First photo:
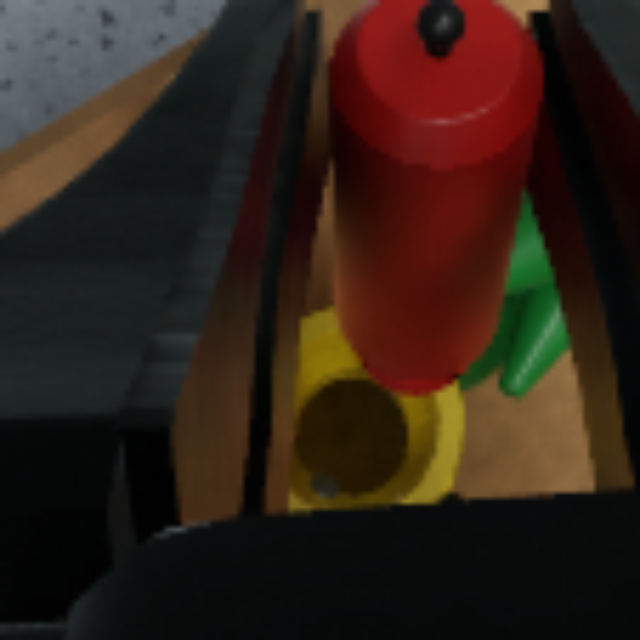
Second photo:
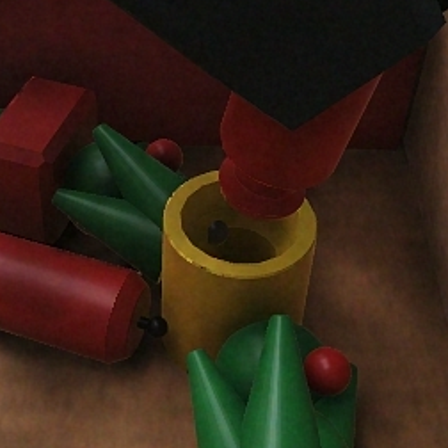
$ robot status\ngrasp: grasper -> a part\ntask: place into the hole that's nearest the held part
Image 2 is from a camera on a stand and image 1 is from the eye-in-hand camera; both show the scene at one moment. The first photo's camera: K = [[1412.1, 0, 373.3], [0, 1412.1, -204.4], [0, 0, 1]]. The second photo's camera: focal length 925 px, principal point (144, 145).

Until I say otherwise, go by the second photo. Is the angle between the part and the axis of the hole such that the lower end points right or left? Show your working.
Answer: Lower end at (258, 191)
10 mm back along its center line: (278, 143)
If it were straight, that would be at (264, 136)
The difference has a component of 14.4 px right
At about 7.65 px/mm, that's 14.4 / 7.65 = 1.9 mm
Its back end leans asin(1.9 / 10) = 11° that way, so its lower end points left
Final answer: left
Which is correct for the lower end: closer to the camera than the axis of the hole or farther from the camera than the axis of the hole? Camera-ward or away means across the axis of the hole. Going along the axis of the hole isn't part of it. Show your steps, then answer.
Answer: Lower end at (258, 191), hole at (240, 219)
Gap along the axis ≈ 13.7 mm
Pushed straight in, it lands at (251, 258)
Its miss has a component of 37.5 px closer to the camera
Scale that way ≈ 4.72 px/mm
Offset = 37.5 / 4.72 = 7.9 mm
Final answer: closer
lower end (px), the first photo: (413, 340)
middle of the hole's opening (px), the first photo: (352, 420)
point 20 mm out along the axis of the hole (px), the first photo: (354, 391)
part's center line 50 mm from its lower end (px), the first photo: (436, 70)
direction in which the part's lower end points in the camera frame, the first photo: [-0.01, 0.68, 0.73]
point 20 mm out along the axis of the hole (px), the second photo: (250, 118)
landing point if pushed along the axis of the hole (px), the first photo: (407, 363)
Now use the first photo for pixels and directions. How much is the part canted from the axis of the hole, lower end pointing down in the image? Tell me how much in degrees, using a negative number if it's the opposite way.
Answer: 12
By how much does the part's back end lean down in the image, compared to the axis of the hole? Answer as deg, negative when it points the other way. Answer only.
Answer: -12
